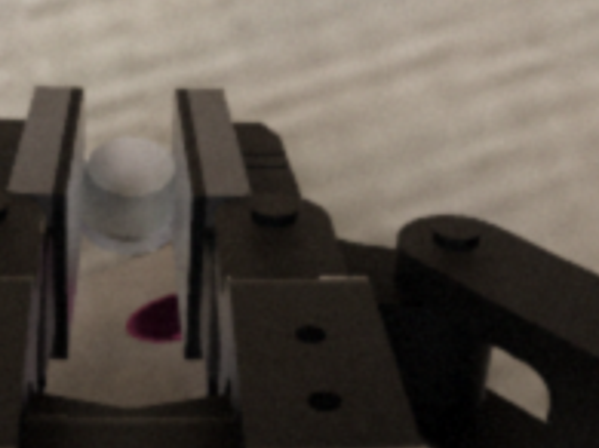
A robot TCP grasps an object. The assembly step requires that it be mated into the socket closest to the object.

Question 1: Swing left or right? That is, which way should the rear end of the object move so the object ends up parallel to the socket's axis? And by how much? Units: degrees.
Left, 11°

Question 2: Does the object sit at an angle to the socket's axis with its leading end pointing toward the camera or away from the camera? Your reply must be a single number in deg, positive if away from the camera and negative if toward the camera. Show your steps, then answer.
If it were straight, the object would be seen about 70° from end-on
It's seen about 44° from end-on
Its rear end leans 70 - 44 = 26° toward the camera, so its leading end points away from the camera
Final answer: 26

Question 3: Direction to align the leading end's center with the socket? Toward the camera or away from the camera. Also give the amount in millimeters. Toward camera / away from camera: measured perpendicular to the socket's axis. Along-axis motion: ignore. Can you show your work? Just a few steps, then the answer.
Leading end at (128, 219), socket at (182, 314)
Gap along the axis ≈ 17.7 mm
Pushed straight in, it lands at (157, 327)
Its miss has a component of 5.8 px toward the camera
Scale that way ≈ 2.89 px/mm
Offset = 5.8 / 2.89 = 2.0 mm
Final answer: Away, 2.0 mm
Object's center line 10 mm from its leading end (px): (130, 168)
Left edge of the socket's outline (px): (132, 327)
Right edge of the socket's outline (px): (232, 301)
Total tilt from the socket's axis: 29°
